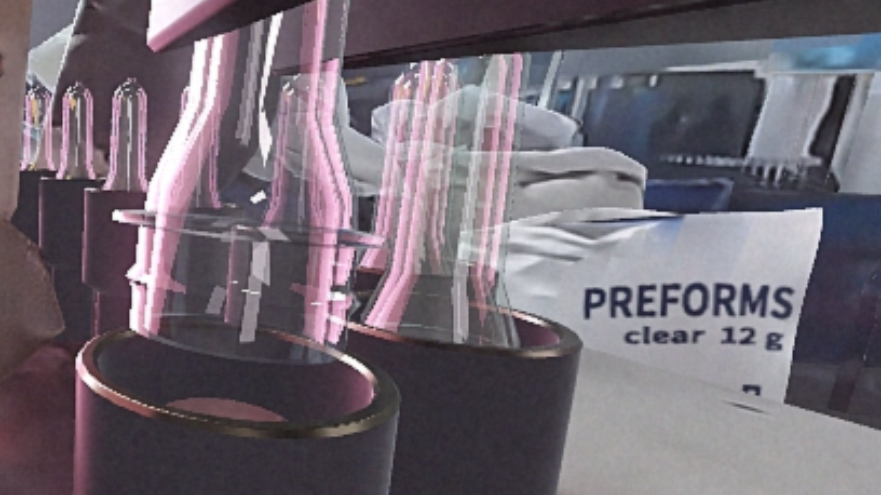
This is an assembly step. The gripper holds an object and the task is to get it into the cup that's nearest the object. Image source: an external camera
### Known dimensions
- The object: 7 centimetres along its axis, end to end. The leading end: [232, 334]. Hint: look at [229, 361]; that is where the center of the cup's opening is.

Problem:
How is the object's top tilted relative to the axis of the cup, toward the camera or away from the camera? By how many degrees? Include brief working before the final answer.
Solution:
Leading end at [232, 334]
30 mm back along its center line: [262, 82]
If it were straight, that would be at [251, 78]
The difference has a component of 2.9 px away from the camera
At about 1.14 px/mm, that's 2.9 / 1.14 = 2.5 mm
Its top leans asin(2.5 / 30) = 5° that way, so its leading end points toward the camera
Answer: 5° away

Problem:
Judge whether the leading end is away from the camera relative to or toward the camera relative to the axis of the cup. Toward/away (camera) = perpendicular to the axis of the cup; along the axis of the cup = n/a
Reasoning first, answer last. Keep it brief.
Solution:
Leading end at [232, 334], cup at [229, 361]
Gap along the axis ≈ 4.4 mm
Pushed straight in, it lands at [229, 369]
Its miss has a component of 8.1 px toward the camera
Scale that way ≈ 2.63 px/mm
Offset = 8.1 / 2.63 = 3.1 mm
Answer: toward

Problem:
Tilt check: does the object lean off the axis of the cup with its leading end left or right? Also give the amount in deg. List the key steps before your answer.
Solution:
Leading end at [232, 334]
30 mm back along its center line: [262, 82]
If it were straight, that would be at [251, 78]
The difference has a component of 11.3 px right
At about 9.03 px/mm, that's 11.3 / 9.03 = 1.3 mm
Its top leans asin(1.3 / 30) = 2° that way, so its leading end points left
Answer: 2° left

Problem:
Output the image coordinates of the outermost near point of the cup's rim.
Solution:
[225, 415]

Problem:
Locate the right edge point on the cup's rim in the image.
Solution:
[374, 377]

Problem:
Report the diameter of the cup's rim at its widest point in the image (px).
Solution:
281

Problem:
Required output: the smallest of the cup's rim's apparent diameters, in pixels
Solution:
89

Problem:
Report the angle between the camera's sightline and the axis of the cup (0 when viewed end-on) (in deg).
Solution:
71

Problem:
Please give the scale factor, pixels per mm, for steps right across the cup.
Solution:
8.1

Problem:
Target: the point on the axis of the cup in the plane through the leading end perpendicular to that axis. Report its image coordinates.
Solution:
[231, 327]
